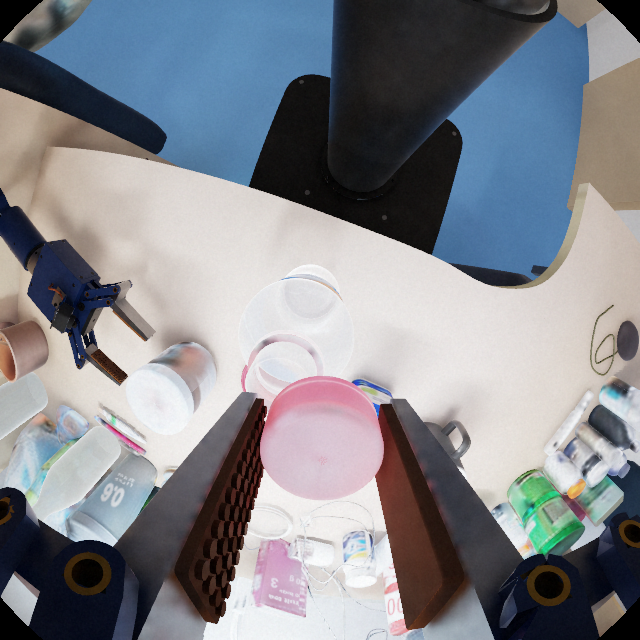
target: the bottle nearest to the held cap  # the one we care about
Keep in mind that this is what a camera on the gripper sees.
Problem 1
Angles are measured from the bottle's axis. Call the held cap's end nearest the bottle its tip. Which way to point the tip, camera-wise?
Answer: Toward the camera.
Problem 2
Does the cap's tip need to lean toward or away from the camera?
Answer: It needs to lean toward the camera.
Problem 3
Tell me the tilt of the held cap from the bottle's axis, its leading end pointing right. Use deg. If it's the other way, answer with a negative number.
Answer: 1
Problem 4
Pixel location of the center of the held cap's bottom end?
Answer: (322, 425)
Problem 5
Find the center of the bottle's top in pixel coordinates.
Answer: (279, 388)
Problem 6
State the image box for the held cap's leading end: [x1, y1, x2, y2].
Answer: [267, 374, 377, 468]
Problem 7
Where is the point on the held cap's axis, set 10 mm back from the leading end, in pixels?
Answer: (321, 444)
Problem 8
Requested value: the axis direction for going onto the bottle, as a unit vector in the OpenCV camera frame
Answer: [0.02, -0.24, 0.97]
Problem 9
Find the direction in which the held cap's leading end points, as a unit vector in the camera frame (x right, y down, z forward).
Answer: [0.01, -0.16, 0.99]
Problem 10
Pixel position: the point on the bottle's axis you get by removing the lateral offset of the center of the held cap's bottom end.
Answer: (268, 424)
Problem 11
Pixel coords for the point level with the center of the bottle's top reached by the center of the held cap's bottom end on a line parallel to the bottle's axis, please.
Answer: (322, 388)
